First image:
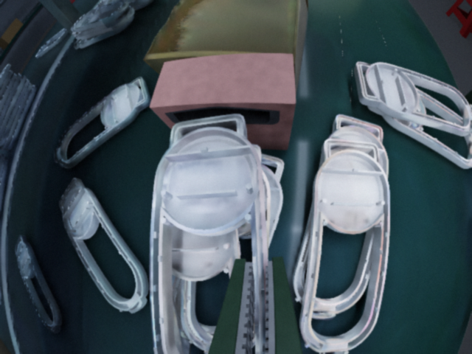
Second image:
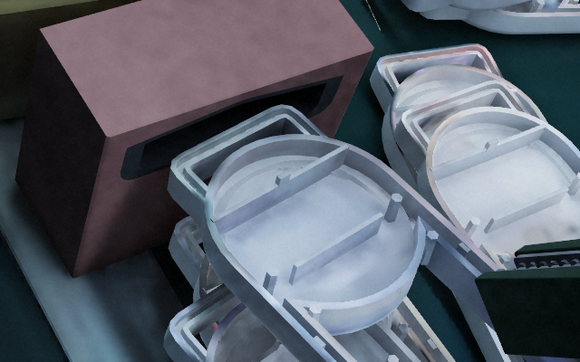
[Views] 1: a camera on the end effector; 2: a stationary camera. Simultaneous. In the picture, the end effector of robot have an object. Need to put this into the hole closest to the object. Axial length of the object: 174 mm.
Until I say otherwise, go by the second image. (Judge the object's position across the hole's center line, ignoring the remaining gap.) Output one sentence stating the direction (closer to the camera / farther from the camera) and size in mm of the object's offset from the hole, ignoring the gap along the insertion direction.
The object is 4.0 mm closer to the camera.
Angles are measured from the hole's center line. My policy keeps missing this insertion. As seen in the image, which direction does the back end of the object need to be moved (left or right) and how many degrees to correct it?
Left, 11 degrees
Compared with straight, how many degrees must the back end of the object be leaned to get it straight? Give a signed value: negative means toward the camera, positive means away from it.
+2°
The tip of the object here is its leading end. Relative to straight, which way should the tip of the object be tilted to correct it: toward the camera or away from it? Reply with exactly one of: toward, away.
toward
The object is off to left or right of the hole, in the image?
Left
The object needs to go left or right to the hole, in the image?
Right
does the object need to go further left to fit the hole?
no
